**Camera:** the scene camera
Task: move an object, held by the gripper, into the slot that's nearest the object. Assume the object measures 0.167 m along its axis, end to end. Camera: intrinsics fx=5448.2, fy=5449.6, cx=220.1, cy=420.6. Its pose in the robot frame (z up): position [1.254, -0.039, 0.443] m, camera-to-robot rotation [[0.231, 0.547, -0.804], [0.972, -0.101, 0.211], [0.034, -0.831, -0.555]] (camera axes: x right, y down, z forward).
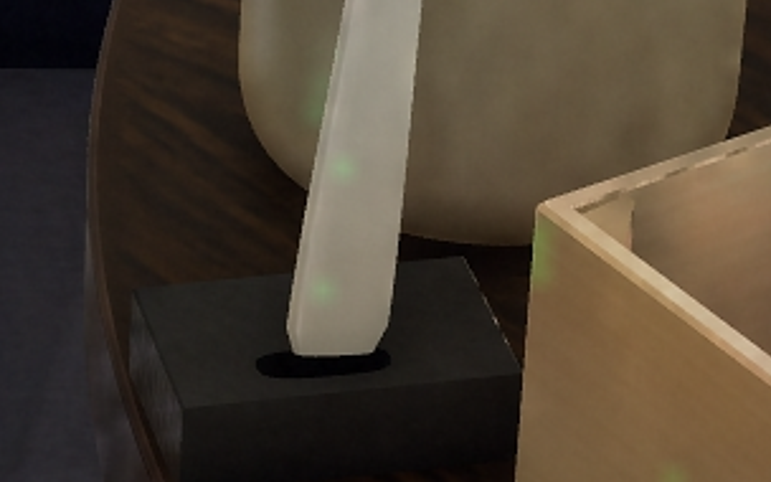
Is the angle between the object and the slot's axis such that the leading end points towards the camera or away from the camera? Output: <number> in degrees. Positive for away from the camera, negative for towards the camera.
+1

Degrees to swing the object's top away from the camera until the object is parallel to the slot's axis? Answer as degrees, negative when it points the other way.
+1

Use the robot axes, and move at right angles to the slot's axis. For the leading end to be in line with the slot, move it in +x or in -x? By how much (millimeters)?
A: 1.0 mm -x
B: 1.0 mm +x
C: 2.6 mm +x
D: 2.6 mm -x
D

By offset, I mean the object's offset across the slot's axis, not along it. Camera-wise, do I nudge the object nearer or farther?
farther

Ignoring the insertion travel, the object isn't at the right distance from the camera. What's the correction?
Move it farther from the camera.

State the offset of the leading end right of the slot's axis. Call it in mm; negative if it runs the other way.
+1.4
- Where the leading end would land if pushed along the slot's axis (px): (332, 371)
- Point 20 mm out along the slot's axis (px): (329, 244)
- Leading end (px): (333, 350)

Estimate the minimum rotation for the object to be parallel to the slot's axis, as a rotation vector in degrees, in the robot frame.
[4, -2, 0]
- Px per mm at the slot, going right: 6.9
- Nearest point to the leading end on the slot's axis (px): (324, 341)

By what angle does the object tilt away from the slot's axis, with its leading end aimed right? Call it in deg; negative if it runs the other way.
-4

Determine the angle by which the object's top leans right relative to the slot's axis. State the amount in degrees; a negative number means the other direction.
+4
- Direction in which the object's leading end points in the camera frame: [-0.10, 0.82, 0.57]
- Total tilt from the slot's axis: 4°
